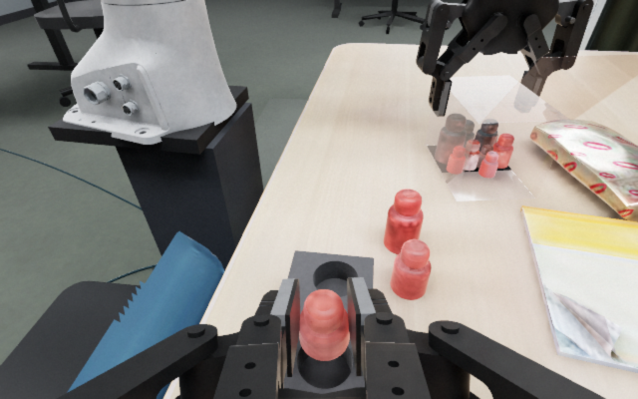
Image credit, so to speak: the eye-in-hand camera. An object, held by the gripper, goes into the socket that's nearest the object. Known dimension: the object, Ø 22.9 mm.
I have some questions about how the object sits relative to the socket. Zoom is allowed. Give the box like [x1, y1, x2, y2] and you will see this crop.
[240, 219, 420, 399]
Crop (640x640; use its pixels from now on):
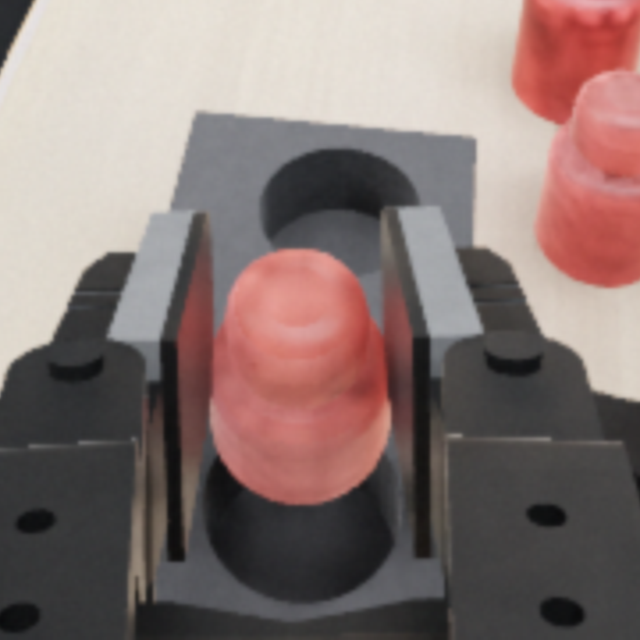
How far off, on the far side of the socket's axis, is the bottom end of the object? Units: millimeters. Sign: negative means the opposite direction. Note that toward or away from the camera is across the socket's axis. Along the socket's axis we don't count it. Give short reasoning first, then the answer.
Leading end at [300, 415], socket at [302, 500]
Gap along the axis ≈ 27.4 mm
Pushed straight in, it lands at [301, 521]
Its miss has a component of 20.7 px towards the camera
Scale that way ≈ 6.87 px/mm
Offset = 20.7 / 6.87 = 3.0 mm
Answer: -3.0
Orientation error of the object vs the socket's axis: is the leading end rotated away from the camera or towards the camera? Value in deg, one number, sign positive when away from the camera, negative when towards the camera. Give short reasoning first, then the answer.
If it were straight, the object would be seen about 31° from end-on
It's seen about 25° from end-on
Its upper end leans 31 - 25 = 6° towards the camera, so its leading end points away from the camera
Answer: +6
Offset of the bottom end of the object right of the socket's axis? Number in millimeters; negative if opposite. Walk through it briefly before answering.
Leading end at [300, 415], socket at [302, 500]
Gap along the axis ≈ 27.4 mm
Pushed straight in, it lands at [301, 521]
Its miss has a component of 1.0 px left
Scale that way ≈ 7.0 px/mm
Offset = 1.0 / 7.0 = 0.1 mm
Answer: -0.1
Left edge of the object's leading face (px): [211, 416]
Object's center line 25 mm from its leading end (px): [297, 316]
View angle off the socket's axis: 27 degrees
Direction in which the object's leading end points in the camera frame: [0.03, 0.72, 0.69]
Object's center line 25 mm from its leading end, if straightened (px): [299, 298]
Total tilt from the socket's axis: 5 degrees
